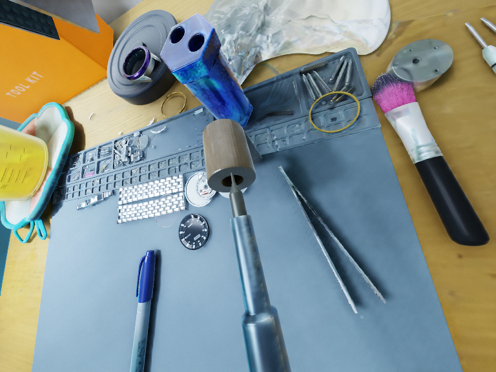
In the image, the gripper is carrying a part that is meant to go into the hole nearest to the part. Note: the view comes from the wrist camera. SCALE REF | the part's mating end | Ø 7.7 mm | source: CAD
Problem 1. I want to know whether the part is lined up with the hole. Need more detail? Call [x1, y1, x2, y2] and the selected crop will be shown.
[140, 120, 310, 290]
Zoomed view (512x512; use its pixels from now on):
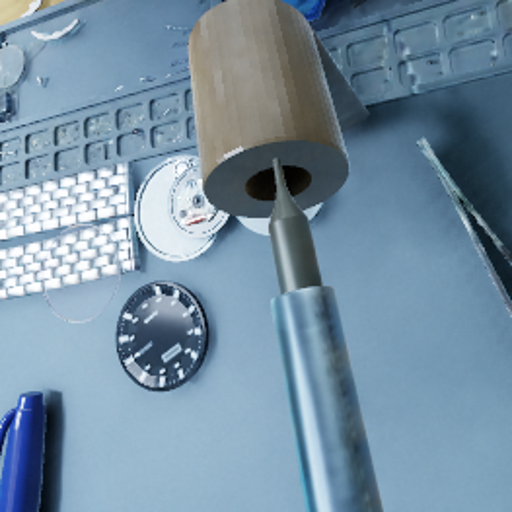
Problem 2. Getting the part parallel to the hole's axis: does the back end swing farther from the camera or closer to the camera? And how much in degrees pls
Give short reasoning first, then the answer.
If it were straight, the part would be seen about 57° from end-on
It's seen about 63° from end-on
Its back end leans 63 - 57 = 6° farther from the camera, so its leading end points closer to the camera
So: 6 deg closer
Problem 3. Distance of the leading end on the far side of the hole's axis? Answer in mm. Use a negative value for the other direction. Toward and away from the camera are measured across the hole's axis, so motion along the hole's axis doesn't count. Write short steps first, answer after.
Leading end at [276, 159], hole at [278, 184]
Gap along the axis ≈ 1.7 mm
Pushed straight in, it lands at [274, 149]
Its miss has a component of 35.3 px closer to the camera
Scale that way ≈ 3.69 px/mm
Offset = 35.3 / 3.69 = 9.6 mm
So: -9.6
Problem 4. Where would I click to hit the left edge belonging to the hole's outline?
[245, 190]
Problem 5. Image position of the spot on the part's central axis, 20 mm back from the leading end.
[305, 308]
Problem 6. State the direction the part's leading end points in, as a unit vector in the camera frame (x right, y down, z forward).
[-0.21, -0.91, 0.36]
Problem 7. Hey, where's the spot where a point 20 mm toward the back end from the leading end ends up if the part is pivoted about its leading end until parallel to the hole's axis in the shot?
[304, 305]
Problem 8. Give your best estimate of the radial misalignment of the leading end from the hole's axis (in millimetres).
9.6
